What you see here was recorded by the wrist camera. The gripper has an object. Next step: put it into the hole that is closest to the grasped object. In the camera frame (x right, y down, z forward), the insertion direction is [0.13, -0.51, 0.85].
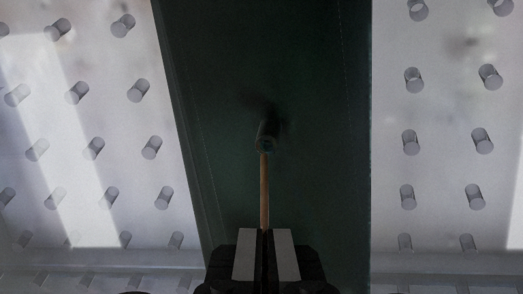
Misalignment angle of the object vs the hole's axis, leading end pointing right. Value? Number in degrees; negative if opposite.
-10

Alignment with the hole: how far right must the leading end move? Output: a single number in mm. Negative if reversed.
-0.1

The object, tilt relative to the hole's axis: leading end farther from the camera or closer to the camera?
closer

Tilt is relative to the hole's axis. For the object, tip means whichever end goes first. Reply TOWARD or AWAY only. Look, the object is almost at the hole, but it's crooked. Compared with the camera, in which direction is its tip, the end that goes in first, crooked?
TOWARD

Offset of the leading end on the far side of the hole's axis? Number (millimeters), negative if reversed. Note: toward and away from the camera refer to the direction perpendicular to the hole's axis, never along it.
-0.1
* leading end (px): [264, 155]
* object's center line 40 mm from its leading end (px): [264, 263]
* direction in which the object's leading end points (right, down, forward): [0.00, -0.73, 0.69]
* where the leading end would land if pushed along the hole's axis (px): [266, 145]
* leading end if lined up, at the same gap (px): [264, 155]
